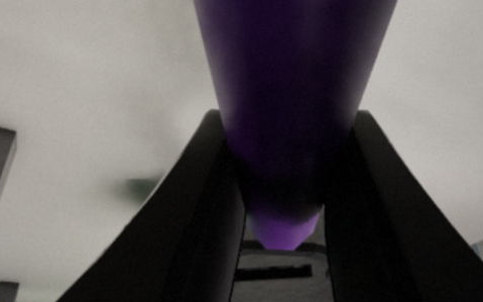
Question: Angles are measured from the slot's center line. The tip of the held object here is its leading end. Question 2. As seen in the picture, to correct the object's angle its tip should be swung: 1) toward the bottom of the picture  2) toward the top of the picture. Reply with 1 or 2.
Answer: 2
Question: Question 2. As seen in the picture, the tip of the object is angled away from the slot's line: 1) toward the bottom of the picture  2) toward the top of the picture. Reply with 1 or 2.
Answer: 1
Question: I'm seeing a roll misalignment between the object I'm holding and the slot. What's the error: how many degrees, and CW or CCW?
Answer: 6° CW
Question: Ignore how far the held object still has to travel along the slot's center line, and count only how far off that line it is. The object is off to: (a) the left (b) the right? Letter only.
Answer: b
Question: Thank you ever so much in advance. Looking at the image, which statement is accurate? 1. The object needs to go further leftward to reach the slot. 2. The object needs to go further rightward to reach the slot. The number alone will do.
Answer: 1
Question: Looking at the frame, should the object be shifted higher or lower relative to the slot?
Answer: Higher
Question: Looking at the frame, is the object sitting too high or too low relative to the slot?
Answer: Too low
